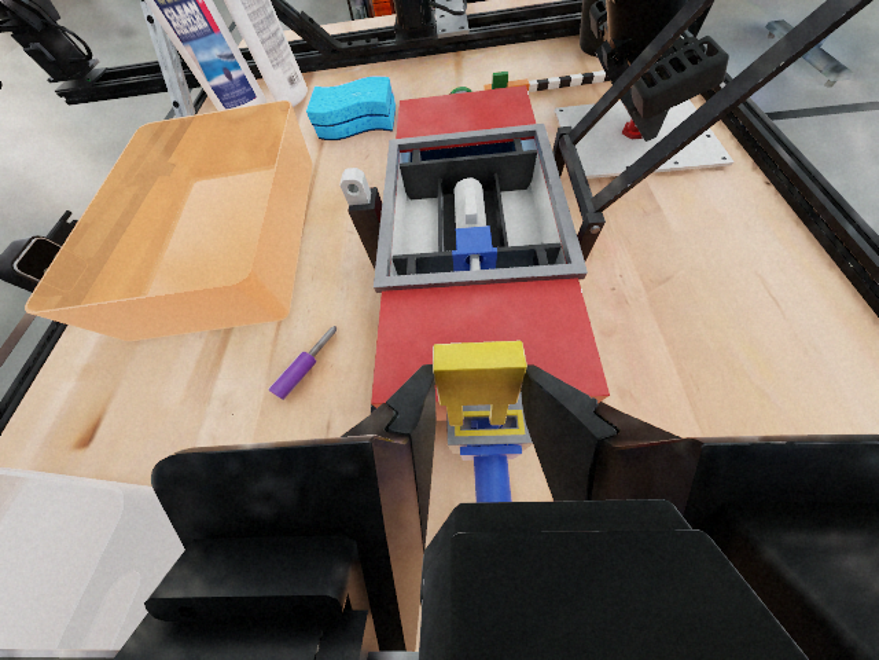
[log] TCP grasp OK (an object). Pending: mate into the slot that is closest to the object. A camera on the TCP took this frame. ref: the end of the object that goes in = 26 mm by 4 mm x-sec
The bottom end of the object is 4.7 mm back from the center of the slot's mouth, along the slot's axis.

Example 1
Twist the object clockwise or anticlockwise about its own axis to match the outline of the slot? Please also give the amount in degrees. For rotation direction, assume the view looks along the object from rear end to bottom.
anticlockwise, 0.2 degrees
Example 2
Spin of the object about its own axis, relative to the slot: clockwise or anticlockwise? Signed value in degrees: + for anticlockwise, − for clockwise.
-0.2
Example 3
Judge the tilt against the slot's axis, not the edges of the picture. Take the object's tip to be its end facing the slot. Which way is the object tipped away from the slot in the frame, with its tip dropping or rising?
dropping
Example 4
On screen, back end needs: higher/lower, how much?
Lower, 10.8°
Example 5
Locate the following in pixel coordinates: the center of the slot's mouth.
[488, 422]
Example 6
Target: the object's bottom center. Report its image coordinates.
[476, 424]
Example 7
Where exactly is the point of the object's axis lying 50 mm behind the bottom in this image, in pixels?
[477, 371]
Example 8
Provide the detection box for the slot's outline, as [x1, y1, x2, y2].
[460, 415, 518, 430]
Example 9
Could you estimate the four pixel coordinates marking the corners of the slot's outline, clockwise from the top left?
[460, 416], [517, 415], [518, 428], [460, 430]
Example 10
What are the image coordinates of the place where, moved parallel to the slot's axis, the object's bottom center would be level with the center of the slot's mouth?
[476, 425]
